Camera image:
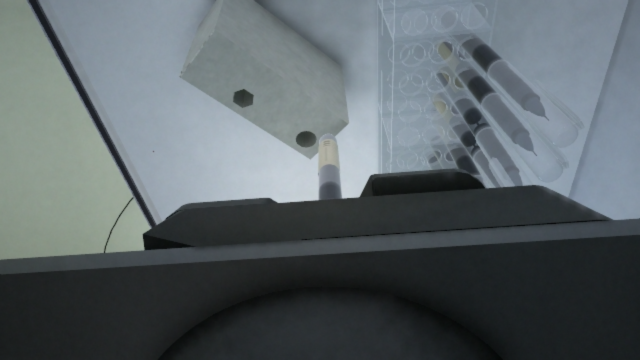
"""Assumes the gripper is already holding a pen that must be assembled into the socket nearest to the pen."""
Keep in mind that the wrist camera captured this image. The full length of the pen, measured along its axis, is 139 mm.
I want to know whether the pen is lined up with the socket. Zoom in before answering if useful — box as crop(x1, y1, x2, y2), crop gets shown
crop(220, 70, 360, 210)
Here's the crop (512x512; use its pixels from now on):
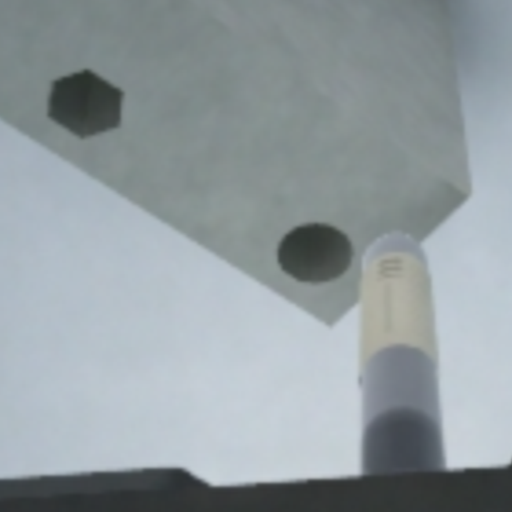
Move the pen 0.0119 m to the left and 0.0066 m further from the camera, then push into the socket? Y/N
No. Tilt the pen's tail end 17° further from the camera, pivoting on its leading end. Then make that move, and slide it straight in.
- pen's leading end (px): (395, 258)
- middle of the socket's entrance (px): (315, 254)
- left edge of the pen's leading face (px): (364, 259)
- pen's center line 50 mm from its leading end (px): (401, 403)
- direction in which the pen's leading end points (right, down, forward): [0.00, -0.42, 0.91]
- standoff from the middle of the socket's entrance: 0.0105 m
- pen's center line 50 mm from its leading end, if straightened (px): (411, 501)
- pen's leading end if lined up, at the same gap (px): (316, 297)
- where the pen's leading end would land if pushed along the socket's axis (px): (392, 216)
